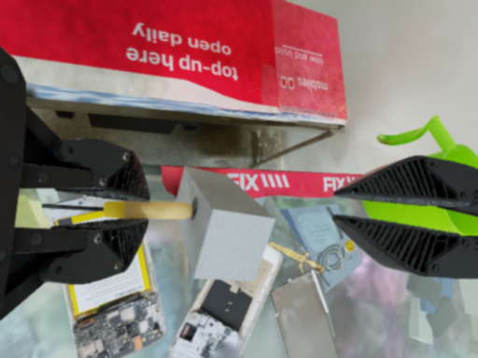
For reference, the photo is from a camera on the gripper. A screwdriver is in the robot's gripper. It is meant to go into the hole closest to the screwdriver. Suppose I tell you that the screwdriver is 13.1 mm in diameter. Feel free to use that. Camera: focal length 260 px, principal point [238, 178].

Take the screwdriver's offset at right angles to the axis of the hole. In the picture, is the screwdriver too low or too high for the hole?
It's too low in the picture.
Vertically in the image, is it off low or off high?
Low
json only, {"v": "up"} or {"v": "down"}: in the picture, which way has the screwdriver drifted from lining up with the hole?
{"v": "down"}
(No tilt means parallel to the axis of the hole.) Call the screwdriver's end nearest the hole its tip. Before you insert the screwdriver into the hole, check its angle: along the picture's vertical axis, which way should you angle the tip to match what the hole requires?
Down
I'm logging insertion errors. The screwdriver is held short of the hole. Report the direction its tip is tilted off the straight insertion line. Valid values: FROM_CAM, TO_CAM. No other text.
FROM_CAM
